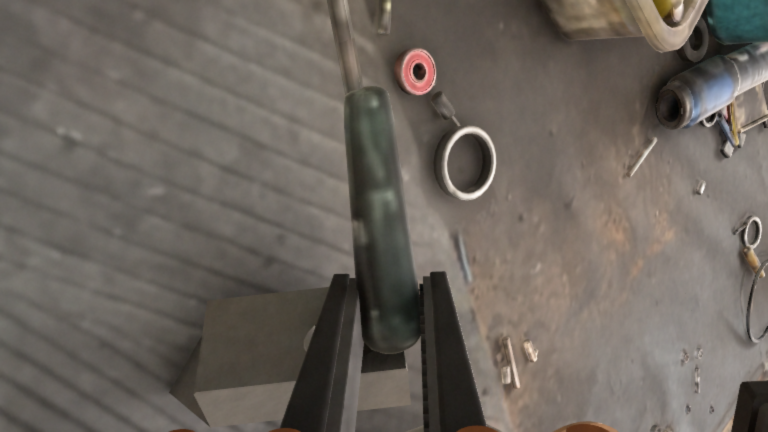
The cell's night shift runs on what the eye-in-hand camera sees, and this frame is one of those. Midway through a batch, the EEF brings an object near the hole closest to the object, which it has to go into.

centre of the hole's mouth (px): (343, 337)
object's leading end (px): (394, 349)
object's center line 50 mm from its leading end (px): (371, 185)
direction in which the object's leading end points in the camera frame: [0.12, 0.91, 0.40]
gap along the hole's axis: 1.7 mm
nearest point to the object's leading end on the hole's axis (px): (342, 333)
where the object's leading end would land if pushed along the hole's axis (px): (394, 352)
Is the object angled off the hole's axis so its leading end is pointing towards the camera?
yes
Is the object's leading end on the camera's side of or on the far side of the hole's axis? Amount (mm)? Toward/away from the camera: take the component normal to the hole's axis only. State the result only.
camera's side, 8.4 mm
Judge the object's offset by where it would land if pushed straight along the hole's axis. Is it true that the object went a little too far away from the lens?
No
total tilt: 20°
